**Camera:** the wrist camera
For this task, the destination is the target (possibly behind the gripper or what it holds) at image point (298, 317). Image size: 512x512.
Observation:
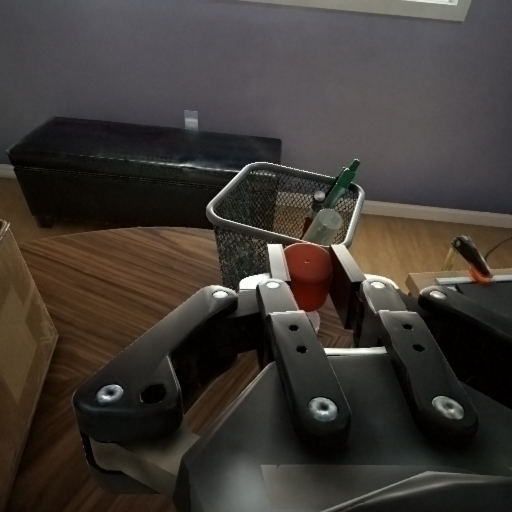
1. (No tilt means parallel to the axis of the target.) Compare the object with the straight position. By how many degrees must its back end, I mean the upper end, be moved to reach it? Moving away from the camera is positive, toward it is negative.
+6°
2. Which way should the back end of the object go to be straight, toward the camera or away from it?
Away from the camera, by 6°.
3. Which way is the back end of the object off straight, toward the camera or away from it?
Toward the camera, by 6°.
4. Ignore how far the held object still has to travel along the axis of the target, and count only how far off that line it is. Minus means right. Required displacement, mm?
-1.8 mm
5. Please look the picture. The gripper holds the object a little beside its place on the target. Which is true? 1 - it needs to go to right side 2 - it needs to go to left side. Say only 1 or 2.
1
